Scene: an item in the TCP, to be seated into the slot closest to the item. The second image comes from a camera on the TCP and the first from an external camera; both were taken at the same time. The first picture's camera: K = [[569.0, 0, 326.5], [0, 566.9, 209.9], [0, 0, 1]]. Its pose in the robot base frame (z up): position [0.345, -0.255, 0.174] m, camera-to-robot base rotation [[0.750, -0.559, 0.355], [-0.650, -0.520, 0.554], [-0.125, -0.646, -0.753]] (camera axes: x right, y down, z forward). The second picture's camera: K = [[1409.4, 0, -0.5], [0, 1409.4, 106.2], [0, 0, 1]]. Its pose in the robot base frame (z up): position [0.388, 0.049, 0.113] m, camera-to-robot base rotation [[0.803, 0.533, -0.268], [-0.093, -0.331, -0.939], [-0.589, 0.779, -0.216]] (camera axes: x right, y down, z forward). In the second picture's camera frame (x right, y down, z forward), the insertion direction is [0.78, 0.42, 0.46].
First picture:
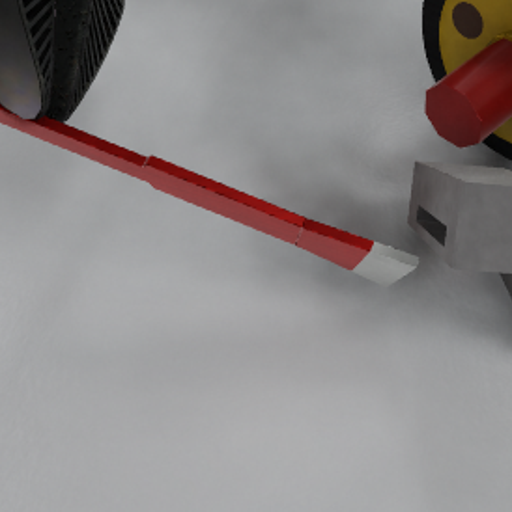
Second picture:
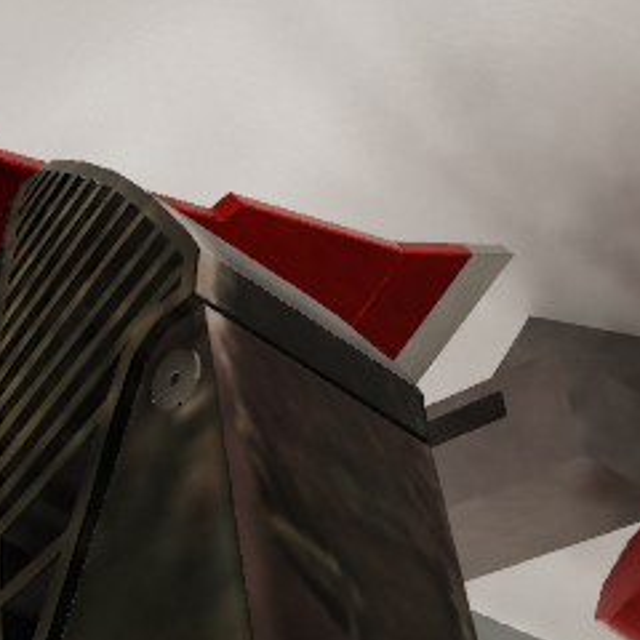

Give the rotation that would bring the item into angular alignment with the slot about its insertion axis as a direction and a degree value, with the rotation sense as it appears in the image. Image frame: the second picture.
clockwise 29.3 deg
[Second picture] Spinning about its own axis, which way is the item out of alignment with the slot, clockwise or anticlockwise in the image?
It's out anticlockwise.
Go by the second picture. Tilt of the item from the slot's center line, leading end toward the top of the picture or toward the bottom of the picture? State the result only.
Up
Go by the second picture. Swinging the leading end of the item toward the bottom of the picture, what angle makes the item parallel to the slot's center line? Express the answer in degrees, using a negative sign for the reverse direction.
8.4
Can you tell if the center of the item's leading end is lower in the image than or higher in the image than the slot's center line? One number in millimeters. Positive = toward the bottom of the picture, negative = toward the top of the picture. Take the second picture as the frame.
-20
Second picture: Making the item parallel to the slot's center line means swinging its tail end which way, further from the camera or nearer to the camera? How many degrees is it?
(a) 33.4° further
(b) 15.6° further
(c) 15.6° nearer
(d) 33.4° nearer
b
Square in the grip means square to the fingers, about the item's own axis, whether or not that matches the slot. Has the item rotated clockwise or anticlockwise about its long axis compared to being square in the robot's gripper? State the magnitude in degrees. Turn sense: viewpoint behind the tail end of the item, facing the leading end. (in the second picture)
22.6° anticlockwise
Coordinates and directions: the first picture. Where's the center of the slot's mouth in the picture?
(429,223)
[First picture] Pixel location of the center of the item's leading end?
(402,273)
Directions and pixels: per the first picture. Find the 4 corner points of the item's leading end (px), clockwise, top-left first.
(390,278), (420,256), (417,267), (387,288)
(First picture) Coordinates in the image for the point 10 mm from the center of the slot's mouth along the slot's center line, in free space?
(390,220)
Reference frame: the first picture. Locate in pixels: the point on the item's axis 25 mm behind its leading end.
(317,239)
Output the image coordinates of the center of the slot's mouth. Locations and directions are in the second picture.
(429,434)
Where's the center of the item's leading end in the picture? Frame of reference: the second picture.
(458,315)
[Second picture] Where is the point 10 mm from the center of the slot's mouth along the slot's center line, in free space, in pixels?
(390,415)
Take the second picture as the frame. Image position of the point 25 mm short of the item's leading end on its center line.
(382,296)
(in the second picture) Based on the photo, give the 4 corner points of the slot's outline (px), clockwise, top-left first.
(357,452), (501,389), (507,416), (361,477)
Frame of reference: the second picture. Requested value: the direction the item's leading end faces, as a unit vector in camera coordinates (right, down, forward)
[0.70, 0.22, 0.68]
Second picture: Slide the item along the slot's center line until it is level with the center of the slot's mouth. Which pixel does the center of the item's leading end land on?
(468,321)
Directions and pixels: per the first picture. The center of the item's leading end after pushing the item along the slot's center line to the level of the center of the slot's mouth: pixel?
(412,274)
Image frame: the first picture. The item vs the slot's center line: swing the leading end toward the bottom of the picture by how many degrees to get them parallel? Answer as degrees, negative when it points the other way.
-17.7
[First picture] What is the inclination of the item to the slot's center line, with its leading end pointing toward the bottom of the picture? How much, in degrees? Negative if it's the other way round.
17.7
